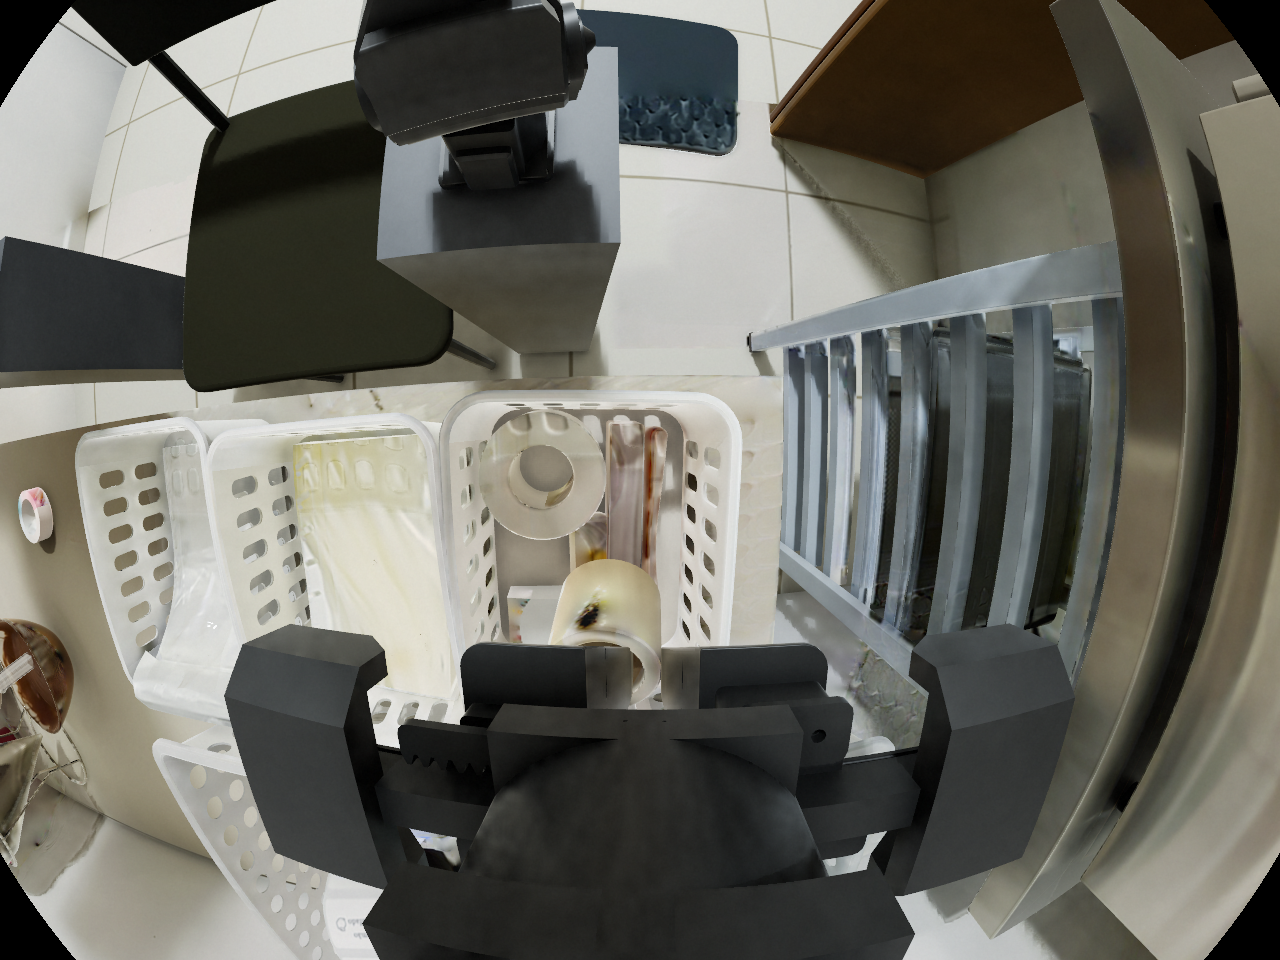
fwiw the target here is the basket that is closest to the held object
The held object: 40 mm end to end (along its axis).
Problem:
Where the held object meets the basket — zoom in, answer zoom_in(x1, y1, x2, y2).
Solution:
zoom_in(230, 280, 900, 950)
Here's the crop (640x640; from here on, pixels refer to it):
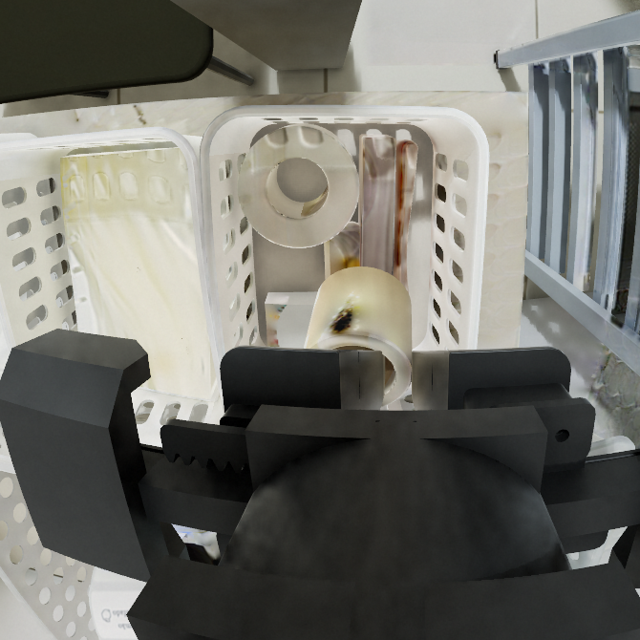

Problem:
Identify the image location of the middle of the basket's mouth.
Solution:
(346, 294)

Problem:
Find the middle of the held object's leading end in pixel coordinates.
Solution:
(363, 306)

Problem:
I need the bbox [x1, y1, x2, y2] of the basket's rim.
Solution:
[207, 116, 483, 433]

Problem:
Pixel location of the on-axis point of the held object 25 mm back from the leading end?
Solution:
(358, 346)

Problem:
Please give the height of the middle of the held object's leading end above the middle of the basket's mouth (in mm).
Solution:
11 mm

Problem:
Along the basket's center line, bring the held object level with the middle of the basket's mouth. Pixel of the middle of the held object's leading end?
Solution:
(361, 296)

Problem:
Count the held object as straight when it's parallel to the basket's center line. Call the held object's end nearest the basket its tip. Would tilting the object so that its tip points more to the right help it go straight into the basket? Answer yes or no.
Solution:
no

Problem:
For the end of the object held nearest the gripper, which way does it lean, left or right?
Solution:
left

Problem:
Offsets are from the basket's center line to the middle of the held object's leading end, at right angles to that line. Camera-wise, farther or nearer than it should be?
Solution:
Farther

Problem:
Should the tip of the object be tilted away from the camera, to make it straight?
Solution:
Yes

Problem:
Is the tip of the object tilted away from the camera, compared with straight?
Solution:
No
